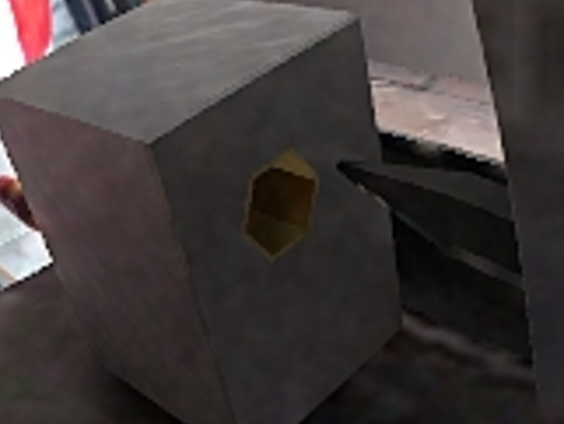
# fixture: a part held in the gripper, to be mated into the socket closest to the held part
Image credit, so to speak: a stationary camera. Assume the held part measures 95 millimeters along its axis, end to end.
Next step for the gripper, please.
Tilt the part's rear end 4° up in the image and 6° closer to the camera, pivoting on its leading end. Move the part 6 mm down in the image and 2 mm closer to the camera. Then guide it straight in.

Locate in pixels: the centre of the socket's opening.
(281, 205)

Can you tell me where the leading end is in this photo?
(338, 164)

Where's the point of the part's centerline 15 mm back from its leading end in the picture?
(469, 218)

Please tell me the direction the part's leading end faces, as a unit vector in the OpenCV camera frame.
[-0.67, -0.39, 0.63]

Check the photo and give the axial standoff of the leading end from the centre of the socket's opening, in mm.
3 mm

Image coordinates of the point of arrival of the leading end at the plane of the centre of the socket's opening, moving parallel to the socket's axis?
(313, 157)

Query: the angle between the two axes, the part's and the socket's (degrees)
7°
